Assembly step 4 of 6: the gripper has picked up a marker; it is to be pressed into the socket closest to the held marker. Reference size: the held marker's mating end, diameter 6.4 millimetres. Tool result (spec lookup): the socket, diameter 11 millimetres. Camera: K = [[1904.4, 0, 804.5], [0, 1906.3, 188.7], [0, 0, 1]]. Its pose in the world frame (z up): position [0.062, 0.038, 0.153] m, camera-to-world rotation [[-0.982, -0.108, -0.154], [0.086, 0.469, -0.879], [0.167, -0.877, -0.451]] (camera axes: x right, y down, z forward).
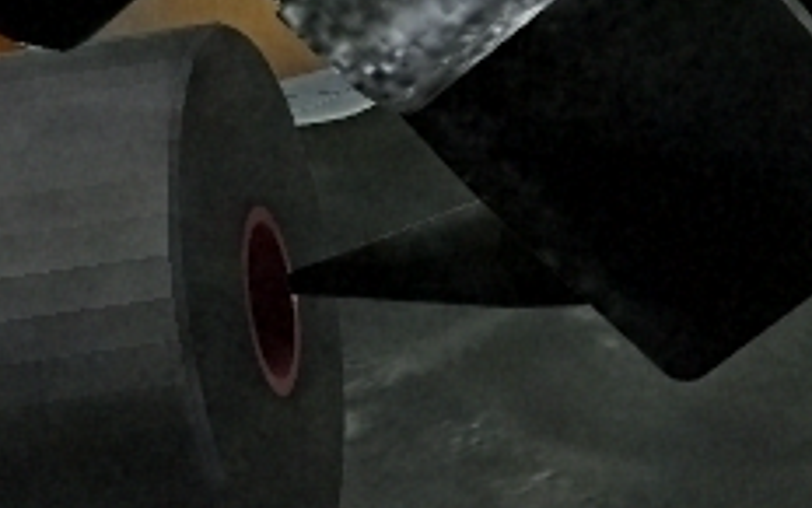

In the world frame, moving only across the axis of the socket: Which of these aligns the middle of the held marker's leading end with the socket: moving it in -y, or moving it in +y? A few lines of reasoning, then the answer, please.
Move down in the image ≈ 0.9 mm, along [-0.25, 0.49, -0.84]
Move away from the camera ≈ 3.3 mm, along [-0.14, -0.87, -0.47]
y: 0.9 × 0.49 + 3.3 × -0.87 = -2.4 mm
Final answer: -y
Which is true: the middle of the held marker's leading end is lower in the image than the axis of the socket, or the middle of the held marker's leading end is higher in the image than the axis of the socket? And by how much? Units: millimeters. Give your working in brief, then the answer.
Leading end at [286, 284], socket at [272, 300]
Gap along the axis ≈ 2.0 mm
Pushed straight in, it lands at [257, 288]
Its miss has a component of 13.9 px up in the image
Scale that way ≈ 14.69 px/mm
Offset = 13.9 / 14.69 = 0.9 mm
Final answer: Higher, 0.9 mm
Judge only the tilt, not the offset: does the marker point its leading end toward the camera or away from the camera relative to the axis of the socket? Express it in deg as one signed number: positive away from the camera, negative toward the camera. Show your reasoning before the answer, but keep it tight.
Leading end at [286, 284]
10 mm back along its center line: [435, 261]
If it were straight, that would be at [434, 262]
The difference has a component of 1.3 px away from the camera
At about 2.63 px/mm, that's 1.3 / 2.63 = 0.5 mm
Its tail end leans asin(0.5 / 10) = 3° that way, so its leading end points toward the camera
Final answer: -3
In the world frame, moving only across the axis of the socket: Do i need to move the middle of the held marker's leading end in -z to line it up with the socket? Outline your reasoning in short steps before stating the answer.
Move down in the image ≈ 0.9 mm, along [-0.25, 0.49, -0.84]
Move away from the camera ≈ 3.3 mm, along [-0.14, -0.87, -0.47]
z: 0.9 × -0.84 + 3.3 × -0.47 = -2.3 mm
Final answer: Yes
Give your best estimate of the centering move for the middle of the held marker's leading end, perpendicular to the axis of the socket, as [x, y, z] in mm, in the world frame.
[-0.7, -2.4, -2.4]
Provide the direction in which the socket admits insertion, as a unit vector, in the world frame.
[0.96, 0.00, -0.28]
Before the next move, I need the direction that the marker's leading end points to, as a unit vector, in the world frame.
[0.96, 0.05, -0.27]
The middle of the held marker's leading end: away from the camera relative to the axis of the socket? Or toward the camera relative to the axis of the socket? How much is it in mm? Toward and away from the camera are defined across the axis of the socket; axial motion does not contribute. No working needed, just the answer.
Toward, 3.3 mm
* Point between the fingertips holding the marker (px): [781, 223]
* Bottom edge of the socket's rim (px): [283, 379]
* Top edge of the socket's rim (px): [261, 221]
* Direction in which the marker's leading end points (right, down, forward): [-0.99, 0.15, -0.07]
